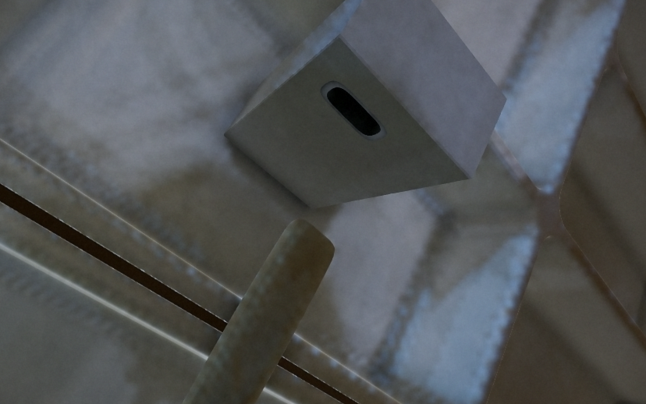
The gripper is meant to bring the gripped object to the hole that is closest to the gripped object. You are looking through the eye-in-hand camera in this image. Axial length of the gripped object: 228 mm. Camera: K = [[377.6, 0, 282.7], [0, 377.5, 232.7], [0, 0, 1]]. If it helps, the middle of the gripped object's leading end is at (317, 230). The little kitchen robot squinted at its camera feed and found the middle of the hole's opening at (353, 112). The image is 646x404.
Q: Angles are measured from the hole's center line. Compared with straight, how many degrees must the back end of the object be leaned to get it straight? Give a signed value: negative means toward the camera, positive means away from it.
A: +5°
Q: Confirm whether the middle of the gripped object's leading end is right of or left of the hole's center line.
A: right
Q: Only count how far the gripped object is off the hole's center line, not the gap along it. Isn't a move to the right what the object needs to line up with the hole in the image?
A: No
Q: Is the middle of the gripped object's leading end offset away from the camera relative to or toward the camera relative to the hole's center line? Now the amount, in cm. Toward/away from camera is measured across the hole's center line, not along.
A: away, 0.60 cm
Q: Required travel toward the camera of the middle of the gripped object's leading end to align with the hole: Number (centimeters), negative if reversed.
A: 0.60
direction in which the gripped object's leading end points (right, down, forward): [0.48, -0.79, 0.38]
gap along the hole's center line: 3.13 cm
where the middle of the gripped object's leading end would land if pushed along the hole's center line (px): (369, 137)
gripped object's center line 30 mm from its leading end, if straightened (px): (256, 338)
